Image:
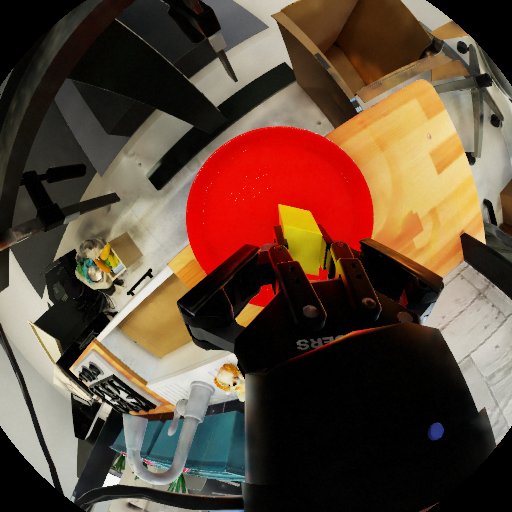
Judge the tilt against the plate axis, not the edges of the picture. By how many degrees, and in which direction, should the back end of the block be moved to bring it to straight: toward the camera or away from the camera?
14°, toward the camera
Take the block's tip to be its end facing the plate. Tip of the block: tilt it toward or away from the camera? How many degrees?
Away, 14°
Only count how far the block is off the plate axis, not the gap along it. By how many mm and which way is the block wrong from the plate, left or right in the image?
12.5 mm right
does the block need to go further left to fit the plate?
yes
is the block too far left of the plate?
no
